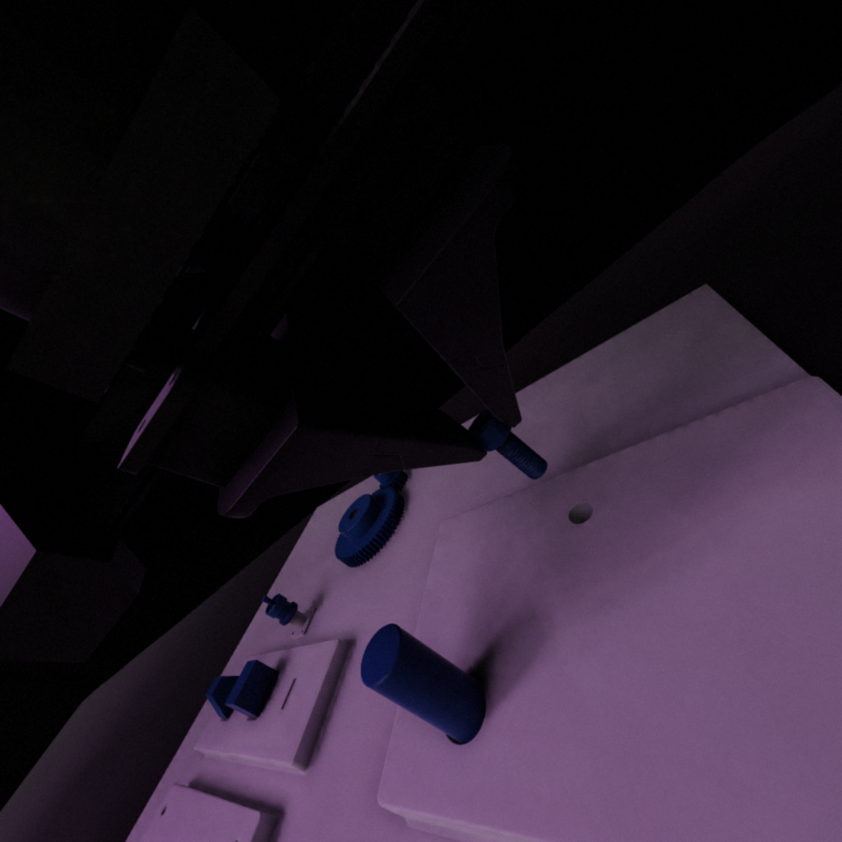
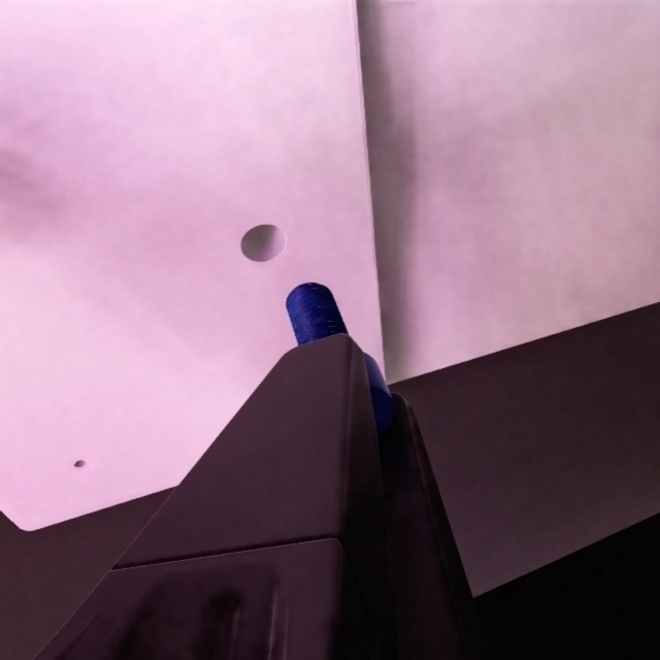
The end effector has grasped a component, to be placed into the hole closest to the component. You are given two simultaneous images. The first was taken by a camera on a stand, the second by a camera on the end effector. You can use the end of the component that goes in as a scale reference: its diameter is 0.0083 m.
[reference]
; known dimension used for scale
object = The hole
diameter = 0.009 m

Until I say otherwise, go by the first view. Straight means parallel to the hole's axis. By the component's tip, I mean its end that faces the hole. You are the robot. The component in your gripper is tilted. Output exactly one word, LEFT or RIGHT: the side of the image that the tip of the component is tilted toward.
RIGHT
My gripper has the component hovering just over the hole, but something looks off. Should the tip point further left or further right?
Further left.
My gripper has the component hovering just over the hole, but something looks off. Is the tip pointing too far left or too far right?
Too far right.
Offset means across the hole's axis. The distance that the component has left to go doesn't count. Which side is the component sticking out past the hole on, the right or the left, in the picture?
left
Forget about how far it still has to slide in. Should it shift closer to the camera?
Yes
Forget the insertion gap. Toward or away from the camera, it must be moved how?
Toward the camera
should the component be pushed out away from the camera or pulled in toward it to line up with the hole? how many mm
pulled in toward the camera, 4.9 mm
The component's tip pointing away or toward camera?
toward
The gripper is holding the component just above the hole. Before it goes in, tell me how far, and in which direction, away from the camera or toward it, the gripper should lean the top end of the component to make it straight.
1.9 degrees, toward the camera
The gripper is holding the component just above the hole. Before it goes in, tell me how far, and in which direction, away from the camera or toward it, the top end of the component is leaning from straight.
1.9 degrees, away from the camera
